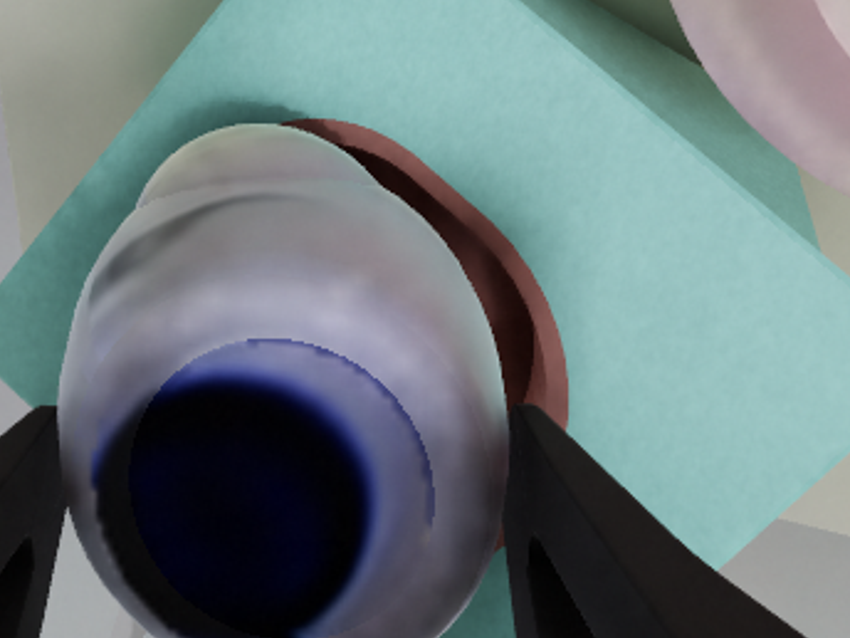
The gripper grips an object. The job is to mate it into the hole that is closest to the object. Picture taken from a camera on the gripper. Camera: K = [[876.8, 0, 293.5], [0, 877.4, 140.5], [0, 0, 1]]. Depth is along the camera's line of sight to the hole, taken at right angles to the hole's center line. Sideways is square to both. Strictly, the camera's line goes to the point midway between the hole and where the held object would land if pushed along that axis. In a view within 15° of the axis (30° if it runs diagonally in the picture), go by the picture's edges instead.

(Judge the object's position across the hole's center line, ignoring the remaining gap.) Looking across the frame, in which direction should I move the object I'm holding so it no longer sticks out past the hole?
To the right.
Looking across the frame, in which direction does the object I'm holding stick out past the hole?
To the left.
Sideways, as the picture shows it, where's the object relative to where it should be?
Too far left
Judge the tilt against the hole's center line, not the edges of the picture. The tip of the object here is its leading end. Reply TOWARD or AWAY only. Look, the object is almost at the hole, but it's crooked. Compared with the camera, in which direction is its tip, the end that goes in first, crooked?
AWAY
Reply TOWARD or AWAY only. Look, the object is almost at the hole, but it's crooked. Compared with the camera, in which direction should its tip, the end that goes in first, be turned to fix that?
TOWARD
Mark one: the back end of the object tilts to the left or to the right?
right
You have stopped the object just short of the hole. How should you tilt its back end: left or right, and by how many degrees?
Left, 9.0°
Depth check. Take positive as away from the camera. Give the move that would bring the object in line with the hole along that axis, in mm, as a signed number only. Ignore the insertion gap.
+1.5
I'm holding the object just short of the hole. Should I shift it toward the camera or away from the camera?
I should shift it away from the camera.
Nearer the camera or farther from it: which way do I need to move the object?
Farther from it.
